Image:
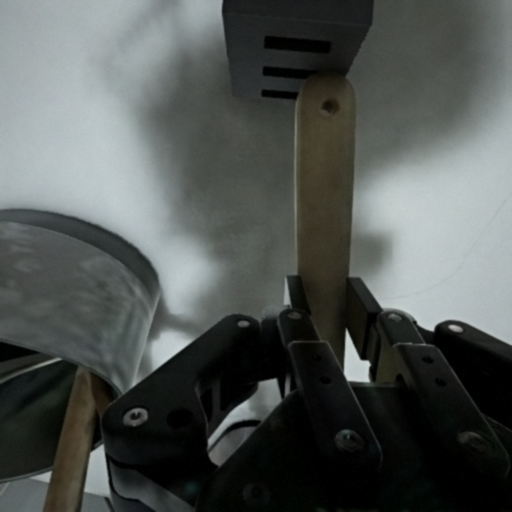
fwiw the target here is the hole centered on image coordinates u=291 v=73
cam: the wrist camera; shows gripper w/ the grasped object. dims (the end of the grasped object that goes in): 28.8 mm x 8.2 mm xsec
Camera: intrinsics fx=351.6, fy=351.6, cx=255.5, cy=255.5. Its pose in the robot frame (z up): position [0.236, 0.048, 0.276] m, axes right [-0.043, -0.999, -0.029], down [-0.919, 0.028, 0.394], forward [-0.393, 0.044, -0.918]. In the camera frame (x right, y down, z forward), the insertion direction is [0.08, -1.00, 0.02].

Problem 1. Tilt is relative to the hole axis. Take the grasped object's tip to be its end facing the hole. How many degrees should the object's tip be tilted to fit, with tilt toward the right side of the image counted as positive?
3°

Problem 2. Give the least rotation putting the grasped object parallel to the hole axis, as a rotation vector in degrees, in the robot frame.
[-1, -2, -3]

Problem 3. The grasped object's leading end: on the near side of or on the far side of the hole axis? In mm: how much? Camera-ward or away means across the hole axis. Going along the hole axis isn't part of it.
1 mm to the near side

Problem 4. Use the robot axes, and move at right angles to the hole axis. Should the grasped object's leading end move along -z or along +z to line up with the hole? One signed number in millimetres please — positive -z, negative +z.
+3

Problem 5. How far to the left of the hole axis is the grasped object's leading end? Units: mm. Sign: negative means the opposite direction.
-17

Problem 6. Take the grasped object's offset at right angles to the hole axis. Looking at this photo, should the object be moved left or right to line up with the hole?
It should be moved left.

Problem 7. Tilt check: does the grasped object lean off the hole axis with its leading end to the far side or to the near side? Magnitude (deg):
2° to the far side

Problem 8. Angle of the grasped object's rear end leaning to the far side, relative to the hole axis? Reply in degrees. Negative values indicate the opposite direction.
-2
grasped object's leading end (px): [326, 75]
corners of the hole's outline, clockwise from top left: [262, 66], [322, 71], [319, 80], [262, 75]
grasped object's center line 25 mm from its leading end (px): [325, 124]
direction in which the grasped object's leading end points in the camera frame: [0.03, -1.00, 0.05]
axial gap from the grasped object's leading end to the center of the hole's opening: 1 mm
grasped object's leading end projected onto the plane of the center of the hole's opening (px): [326, 73]
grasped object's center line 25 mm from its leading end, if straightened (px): [322, 125]
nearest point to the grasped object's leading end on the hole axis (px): [291, 75]
